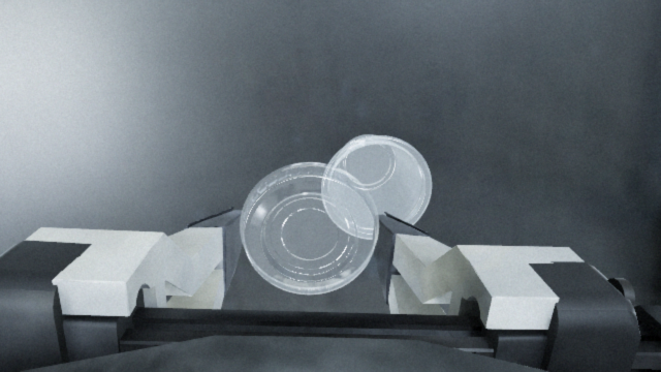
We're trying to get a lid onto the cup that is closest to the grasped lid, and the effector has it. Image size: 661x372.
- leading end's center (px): (309, 228)
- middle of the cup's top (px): (376, 190)
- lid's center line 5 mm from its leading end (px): (309, 235)
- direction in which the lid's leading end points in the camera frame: [-0.04, -0.35, 0.94]
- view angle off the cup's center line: 23°
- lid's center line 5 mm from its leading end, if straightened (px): (309, 235)
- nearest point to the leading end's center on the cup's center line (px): (386, 219)
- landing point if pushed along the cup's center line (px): (310, 199)
